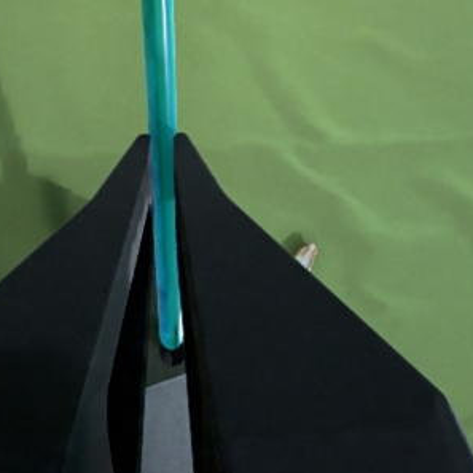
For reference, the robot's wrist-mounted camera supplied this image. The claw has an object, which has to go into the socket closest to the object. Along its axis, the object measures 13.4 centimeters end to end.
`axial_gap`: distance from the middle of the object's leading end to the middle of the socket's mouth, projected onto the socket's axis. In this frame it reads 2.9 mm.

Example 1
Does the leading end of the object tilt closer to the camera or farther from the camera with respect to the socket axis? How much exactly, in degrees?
farther, 13°

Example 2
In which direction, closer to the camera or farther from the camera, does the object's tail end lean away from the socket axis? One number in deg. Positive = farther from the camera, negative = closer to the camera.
-13

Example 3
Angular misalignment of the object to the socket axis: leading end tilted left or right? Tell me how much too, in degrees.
right, 1°

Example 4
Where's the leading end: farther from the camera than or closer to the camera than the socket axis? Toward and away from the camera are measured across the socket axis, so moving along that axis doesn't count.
farther

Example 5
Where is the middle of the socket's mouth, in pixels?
(172, 352)

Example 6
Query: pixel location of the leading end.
(171, 337)

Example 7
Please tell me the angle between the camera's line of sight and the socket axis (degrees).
45°

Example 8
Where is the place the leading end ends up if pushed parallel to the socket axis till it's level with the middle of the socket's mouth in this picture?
(171, 346)

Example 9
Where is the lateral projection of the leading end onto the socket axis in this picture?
(172, 342)

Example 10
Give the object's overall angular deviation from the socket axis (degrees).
13°
